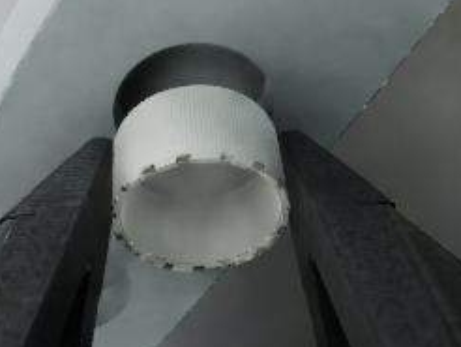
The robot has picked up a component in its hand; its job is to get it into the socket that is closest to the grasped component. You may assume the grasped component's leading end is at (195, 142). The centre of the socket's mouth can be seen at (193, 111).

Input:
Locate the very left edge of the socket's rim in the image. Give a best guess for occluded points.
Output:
(113, 121)
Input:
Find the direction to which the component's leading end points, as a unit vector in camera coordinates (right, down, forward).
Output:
[-0.04, -0.66, 0.75]
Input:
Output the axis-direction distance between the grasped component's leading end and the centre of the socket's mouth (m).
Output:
0.0093 m
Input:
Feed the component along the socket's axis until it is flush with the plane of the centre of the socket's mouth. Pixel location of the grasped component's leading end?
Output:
(191, 112)
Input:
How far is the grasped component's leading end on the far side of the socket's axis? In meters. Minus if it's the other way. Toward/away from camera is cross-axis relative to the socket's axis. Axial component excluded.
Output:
0.0001
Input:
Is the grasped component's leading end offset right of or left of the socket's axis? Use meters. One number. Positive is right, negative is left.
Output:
-0.0005
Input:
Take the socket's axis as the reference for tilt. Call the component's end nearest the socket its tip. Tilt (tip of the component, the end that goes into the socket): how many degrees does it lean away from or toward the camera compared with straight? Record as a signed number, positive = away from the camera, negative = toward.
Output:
-7°
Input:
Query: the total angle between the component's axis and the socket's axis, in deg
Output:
7°
